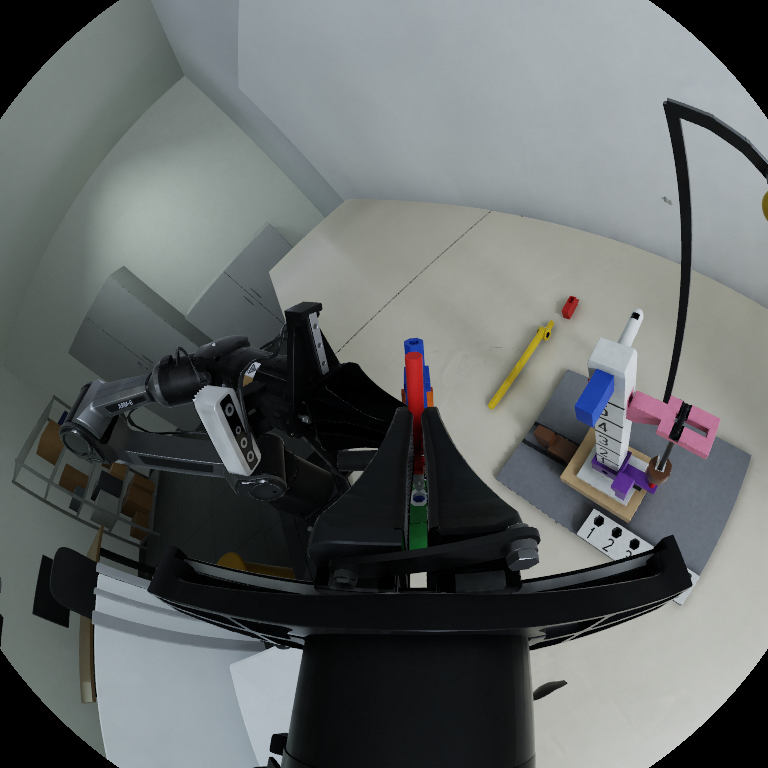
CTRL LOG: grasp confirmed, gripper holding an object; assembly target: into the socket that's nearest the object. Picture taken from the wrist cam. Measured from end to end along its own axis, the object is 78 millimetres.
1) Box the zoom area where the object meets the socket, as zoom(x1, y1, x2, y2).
zoom(360, 430, 460, 530)
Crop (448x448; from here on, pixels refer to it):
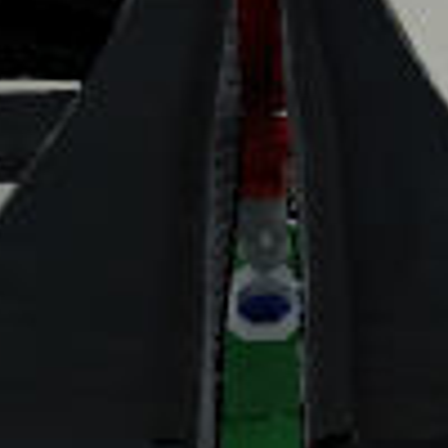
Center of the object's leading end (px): [264, 265]
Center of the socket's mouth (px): [264, 302]
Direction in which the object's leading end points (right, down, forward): [0.09, 0.82, 0.56]
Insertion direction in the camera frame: [0.11, 0.82, 0.56]
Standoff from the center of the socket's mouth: 5.2 mm
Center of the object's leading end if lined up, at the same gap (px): [262, 276]
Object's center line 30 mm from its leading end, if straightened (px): [254, 88]
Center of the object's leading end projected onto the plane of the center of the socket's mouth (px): [265, 291]
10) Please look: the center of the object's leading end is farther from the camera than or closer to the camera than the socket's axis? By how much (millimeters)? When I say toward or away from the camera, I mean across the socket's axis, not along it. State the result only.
Farther, 1.6 mm
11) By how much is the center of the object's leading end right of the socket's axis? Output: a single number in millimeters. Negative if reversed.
0.3
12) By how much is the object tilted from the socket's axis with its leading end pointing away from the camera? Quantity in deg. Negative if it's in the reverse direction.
0
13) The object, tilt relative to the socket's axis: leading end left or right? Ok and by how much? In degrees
Left, 1 deg
